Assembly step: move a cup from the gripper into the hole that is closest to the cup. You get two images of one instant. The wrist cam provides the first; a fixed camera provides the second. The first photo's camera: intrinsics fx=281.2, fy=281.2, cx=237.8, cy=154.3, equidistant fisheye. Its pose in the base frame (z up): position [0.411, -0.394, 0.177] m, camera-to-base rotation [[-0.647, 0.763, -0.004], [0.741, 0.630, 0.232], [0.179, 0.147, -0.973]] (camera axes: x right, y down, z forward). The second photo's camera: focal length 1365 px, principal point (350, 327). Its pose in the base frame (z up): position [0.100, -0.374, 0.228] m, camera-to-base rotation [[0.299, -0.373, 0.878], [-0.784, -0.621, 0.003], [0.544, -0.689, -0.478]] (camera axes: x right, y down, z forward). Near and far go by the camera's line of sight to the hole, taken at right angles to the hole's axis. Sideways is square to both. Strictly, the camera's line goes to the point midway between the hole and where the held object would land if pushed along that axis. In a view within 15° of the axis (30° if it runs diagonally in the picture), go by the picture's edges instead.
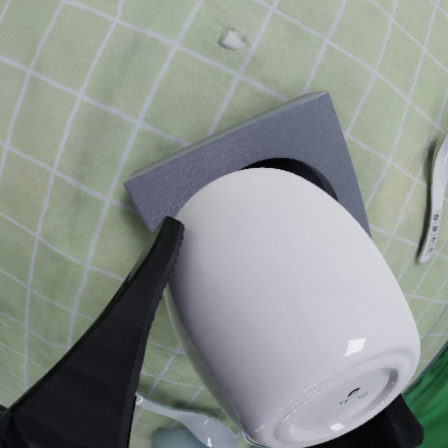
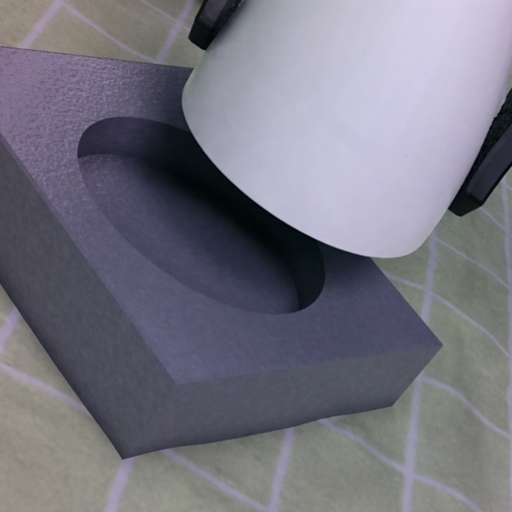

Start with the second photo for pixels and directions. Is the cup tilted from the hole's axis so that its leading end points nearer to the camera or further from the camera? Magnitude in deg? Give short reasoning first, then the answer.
Leading end at (305, 162)
50 mm back along its center line: (404, 13)
If it were straight, that would be at (409, 15)
The difference has a component of 1.2 px nearer to the camera
At about 1.17 px/mm, that's 1.2 / 1.17 = 1.0 mm
Its rear end leans asin(1.0 / 50) = 1° that way, so its leading end points further from the camera
=> 1° further
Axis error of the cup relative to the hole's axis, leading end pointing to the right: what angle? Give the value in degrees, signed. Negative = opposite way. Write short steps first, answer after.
Leading end at (305, 162)
50 mm back along its center line: (404, 13)
If it were straight, that would be at (409, 15)
The difference has a component of 5.4 px to the left
At about 3.96 px/mm, that's 5.4 / 3.96 = 1.4 mm
Its rear end leans asin(1.4 / 50) = 2° that way, so its leading end points to the right
=> +2
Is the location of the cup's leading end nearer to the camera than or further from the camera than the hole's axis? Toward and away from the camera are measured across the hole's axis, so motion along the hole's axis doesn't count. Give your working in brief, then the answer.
The second photo: leading end at (305, 162), hole at (205, 211)
The first photo: leading end at (256, 257), hole at (276, 232)
Let g be the gap along the axis, d the offset away from the second photo's camera, and s the offset to the right in the second photo
s ≈ 15.0 mm
In the second photo it looks 26.2 mm out along the axis: 0.88 g + 0.47 d - 0.01 s = 26.2
In the first photo it looks -13.1 mm across the axis (right is positive): -0.93 d - 0.36 s = -13.1
Solving: g = 25.5 mm, d = 8.3 mm
=> further
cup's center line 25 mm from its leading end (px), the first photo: (275, 290)
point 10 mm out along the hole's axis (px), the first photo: (282, 240)
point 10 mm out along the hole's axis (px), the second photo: (223, 184)
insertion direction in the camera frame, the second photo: [-0.54, 0.69, 0.48]
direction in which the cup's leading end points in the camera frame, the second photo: [-0.52, 0.69, 0.50]
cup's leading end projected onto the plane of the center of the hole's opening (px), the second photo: (257, 230)
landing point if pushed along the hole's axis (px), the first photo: (244, 233)
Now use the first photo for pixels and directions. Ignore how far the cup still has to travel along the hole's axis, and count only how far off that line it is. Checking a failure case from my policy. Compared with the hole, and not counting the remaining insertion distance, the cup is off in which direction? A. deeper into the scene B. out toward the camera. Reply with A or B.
B
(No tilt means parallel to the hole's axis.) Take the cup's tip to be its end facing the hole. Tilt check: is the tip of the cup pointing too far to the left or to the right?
left
